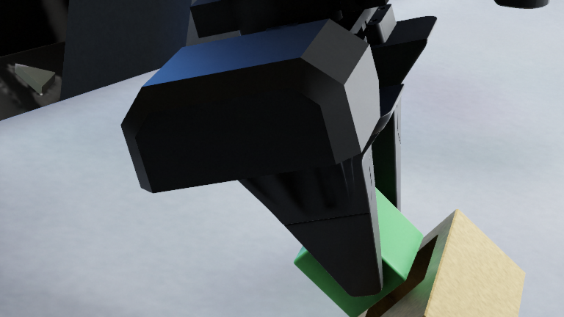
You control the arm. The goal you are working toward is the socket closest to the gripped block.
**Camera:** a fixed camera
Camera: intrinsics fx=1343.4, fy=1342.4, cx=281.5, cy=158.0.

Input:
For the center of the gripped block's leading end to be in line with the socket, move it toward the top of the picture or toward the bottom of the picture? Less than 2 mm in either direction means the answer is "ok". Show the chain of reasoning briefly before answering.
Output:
Leading end at (391, 280), socket at (399, 283)
Gap along the axis ≈ 1.9 mm
Pushed straight in, it lands at (395, 284)
Its miss has a component of 2.9 px toward the bottom of the picture
Scale that way ≈ 3.0 px/mm
Offset = 2.9 / 3.0 = 1.0 mm
Answer: ok
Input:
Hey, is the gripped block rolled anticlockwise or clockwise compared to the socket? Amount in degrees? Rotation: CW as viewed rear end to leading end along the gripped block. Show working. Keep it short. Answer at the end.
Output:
Across its leading end, its midline runs from (366, 300) to (418, 260)
Matched to the socket, that would run from (365, 302) to (419, 258)
So it's rolled about 6° clockwise
Answer: 6 deg clockwise
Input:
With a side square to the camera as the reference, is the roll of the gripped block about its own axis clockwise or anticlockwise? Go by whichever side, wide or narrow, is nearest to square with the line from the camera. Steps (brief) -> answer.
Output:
Across its leading end, its midline runs from (366, 300) to (418, 260)
Square to the camera, that would run from (364, 308) to (418, 253)
So it's rolled about 33° clockwise
Answer: Clockwise
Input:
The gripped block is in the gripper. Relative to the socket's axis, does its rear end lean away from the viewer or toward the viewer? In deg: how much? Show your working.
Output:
If it were straight, the gripped block would be seen about 78° from end-on
It's seen about 77° from end-on
Its rear end leans 78 - 77 = 1° toward the viewer, so its leading end points away from the viewer
Answer: 1 deg toward
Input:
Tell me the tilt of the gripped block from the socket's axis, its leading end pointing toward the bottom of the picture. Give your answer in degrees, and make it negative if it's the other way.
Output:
1
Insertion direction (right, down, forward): [0.72, 0.68, 0.09]
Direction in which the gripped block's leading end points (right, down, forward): [0.71, 0.69, 0.11]
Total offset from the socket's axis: 2.7 mm
